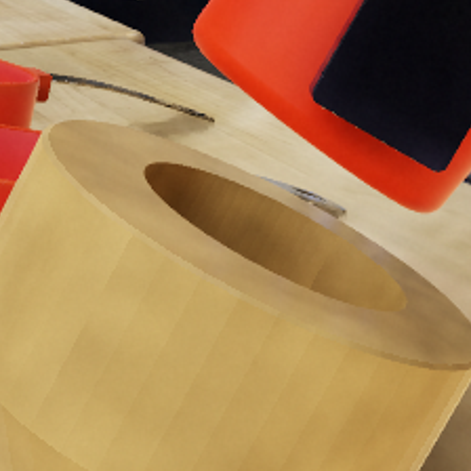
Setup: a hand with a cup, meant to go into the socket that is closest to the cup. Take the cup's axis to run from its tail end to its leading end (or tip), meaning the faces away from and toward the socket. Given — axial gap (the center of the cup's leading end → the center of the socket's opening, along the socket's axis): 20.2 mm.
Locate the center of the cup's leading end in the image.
x=311, y=130
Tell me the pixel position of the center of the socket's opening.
x=281, y=233
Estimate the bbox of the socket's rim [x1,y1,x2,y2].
[143, 162, 406, 311]
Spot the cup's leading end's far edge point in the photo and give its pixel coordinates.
x=316, y=122
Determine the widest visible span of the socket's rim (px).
295
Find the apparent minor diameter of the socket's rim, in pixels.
66
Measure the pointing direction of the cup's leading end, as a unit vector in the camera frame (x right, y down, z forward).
[-0.61, 0.79, 0.03]
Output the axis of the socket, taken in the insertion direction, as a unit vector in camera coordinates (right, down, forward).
[-0.49, 0.87, 0.08]
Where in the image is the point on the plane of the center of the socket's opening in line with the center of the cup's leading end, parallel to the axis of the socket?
x=255, y=232
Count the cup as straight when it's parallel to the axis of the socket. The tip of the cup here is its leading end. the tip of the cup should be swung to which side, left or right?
right
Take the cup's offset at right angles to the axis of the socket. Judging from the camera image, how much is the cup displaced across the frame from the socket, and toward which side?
4.1 mm toward the left
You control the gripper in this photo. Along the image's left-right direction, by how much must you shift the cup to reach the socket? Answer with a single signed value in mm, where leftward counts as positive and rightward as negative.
-4.1 mm
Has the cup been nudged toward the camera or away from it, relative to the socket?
Toward it
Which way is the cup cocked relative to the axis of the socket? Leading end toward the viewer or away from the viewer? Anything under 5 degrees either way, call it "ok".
ok
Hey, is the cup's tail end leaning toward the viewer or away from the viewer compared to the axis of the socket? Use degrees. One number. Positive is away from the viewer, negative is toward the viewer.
1
